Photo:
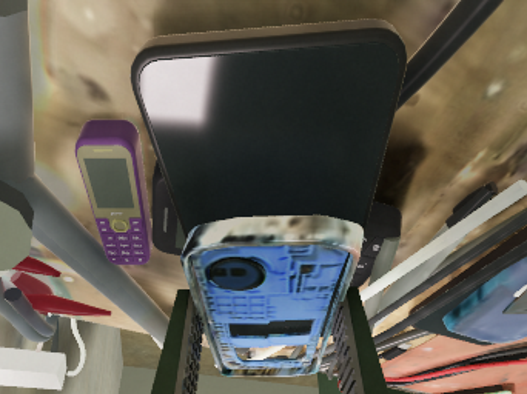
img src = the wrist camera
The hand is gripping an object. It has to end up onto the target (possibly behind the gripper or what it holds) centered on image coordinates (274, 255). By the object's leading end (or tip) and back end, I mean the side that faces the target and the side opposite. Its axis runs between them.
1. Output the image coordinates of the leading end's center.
(272, 314)
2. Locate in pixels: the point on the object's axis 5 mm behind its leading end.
(272, 323)
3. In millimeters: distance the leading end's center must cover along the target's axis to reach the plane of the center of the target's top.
19.7 mm
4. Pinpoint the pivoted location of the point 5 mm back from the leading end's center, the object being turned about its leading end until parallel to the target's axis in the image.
(272, 323)
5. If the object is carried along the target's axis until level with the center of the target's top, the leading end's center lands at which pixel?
(272, 280)
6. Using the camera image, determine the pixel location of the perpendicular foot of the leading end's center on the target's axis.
(275, 291)
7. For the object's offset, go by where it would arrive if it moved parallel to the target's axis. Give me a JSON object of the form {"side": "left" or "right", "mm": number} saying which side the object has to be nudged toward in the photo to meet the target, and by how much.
{"side": "right", "mm": 1.6}
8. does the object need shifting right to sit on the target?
yes
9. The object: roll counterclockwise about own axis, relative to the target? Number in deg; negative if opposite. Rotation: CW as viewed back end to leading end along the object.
-2
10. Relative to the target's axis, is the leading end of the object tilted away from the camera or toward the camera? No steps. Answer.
Toward
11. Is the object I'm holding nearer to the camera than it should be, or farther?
It's farther than it should be.
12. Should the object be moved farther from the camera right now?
No
